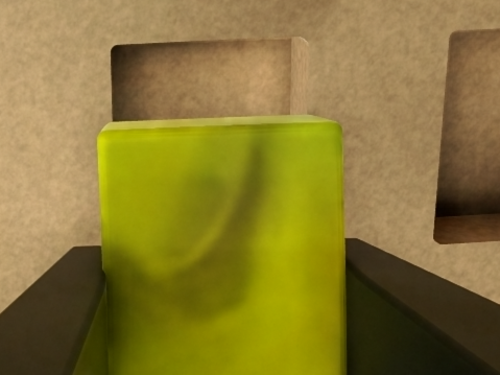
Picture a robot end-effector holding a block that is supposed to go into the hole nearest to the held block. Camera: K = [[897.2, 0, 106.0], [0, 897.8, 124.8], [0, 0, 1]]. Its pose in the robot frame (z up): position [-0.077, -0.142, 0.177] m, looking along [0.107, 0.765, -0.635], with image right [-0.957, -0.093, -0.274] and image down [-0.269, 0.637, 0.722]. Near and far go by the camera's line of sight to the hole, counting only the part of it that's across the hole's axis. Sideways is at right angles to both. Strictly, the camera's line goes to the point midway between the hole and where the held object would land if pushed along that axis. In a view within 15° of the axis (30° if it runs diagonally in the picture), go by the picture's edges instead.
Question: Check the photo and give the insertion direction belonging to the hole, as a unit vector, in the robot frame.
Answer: [0.21, 0.56, -0.80]
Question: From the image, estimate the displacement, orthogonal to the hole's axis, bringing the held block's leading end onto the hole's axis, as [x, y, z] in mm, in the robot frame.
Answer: [-1.0, -4.9, -3.7]
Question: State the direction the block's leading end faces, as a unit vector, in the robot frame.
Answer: [0.14, 0.70, -0.70]
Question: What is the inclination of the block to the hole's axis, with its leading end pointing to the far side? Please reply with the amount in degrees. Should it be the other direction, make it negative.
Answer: 10.6
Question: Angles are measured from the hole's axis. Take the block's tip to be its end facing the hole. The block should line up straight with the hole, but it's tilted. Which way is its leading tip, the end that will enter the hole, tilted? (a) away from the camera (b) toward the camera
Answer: a
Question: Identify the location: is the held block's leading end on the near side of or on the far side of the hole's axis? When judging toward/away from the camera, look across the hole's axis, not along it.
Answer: far side
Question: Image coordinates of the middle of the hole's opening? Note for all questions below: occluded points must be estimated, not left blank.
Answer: (209, 151)
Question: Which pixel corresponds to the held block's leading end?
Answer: (210, 239)
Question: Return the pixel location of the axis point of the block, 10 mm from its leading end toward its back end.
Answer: (220, 258)
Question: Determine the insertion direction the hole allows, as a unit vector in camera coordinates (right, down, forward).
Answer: [-0.03, -0.28, 0.96]
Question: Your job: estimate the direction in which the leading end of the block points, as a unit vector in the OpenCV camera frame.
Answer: [0.00, -0.10, 1.00]
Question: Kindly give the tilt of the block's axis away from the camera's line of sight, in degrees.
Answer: 14.5
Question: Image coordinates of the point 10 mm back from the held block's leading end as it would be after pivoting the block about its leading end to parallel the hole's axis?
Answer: (223, 273)
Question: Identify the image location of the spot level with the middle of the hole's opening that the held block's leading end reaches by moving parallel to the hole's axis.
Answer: (192, 187)
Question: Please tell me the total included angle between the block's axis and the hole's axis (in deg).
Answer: 10.9
